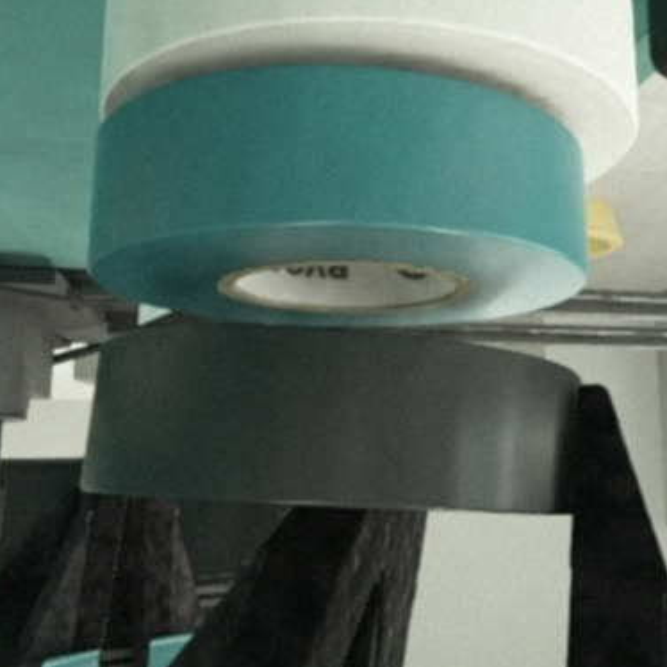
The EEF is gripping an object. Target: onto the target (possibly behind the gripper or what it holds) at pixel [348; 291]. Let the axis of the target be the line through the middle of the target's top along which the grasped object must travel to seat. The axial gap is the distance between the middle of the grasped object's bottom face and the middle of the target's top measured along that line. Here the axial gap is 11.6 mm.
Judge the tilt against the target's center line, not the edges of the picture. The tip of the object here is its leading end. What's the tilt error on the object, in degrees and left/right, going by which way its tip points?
4° right
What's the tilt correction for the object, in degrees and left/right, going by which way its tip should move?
4° left
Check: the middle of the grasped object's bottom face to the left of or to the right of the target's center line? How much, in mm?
right, 0.4 mm
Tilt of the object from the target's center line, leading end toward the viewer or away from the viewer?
away
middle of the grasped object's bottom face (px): [350, 369]
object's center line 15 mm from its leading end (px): [341, 474]
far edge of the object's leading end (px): [349, 394]
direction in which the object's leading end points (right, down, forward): [0.05, -0.98, 0.21]
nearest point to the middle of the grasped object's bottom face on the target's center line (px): [347, 369]
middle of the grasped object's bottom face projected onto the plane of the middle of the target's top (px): [350, 290]
